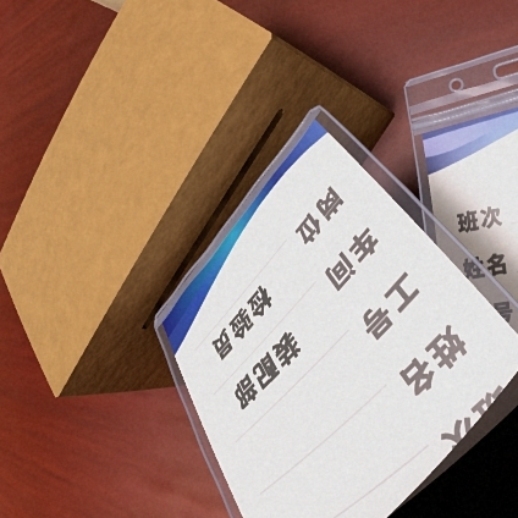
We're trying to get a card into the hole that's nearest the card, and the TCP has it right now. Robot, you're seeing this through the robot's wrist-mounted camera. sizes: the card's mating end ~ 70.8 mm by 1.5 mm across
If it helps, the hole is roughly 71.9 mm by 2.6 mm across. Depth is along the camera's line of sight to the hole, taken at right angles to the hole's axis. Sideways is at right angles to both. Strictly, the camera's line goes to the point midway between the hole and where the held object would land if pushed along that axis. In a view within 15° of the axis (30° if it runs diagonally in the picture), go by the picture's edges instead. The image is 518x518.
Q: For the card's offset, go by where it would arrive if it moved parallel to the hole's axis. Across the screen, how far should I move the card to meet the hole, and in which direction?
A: 5.0 mm to the left
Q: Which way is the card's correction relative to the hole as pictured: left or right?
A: Left
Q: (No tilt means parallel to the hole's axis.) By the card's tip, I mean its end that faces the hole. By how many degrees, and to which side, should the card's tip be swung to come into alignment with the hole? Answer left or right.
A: 9 degrees, left
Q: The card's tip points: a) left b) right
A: b
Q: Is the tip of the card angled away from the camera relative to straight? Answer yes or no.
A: yes
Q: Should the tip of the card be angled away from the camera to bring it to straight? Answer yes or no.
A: no
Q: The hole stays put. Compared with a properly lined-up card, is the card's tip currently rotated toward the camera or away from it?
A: The tip is rotated 9° away from the camera.
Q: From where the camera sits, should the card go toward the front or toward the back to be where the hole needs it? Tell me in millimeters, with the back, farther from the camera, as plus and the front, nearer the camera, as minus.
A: +6.9 mm
